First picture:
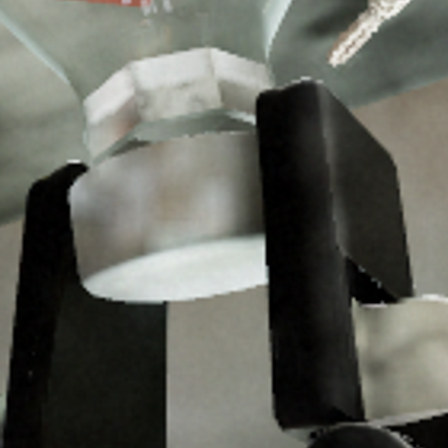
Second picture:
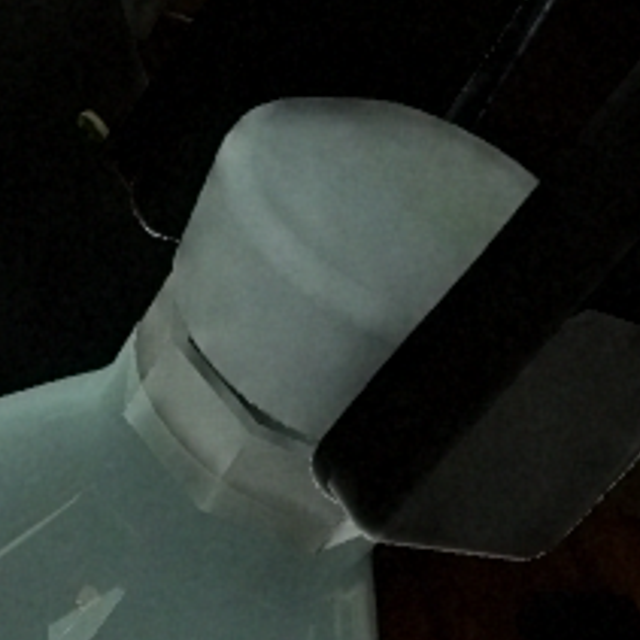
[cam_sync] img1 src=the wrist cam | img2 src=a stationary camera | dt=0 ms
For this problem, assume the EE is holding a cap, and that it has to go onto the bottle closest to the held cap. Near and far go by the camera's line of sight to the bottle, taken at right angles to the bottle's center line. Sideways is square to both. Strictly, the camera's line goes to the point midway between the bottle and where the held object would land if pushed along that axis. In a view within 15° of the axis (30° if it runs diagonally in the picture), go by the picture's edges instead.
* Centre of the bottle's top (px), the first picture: (188, 159)
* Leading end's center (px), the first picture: (190, 177)
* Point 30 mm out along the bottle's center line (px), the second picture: (527, 42)
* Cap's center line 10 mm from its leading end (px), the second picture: (411, 227)
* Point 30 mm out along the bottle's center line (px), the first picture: (235, 402)

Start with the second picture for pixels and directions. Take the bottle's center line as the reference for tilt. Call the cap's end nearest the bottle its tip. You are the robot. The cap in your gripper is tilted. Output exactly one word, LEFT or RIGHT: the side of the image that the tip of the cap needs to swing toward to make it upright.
LEFT

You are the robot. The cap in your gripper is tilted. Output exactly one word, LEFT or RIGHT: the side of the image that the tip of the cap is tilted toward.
RIGHT
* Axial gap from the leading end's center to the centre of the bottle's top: 3.4 mm
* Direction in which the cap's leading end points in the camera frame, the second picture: [-0.35, 0.72, 0.60]
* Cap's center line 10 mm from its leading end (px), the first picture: (204, 258)

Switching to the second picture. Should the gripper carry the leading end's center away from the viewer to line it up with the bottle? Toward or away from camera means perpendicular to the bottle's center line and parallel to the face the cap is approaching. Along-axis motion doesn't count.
No
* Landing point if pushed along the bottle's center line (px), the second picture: (336, 362)
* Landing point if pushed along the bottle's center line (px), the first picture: (185, 152)
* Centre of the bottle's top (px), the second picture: (312, 354)
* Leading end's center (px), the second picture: (358, 331)

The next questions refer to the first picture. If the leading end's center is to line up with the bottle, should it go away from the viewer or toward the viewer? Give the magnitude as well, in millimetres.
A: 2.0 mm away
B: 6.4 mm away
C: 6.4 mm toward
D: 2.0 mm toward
A

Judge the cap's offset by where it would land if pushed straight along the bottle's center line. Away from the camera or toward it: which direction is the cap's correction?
Away from the camera.
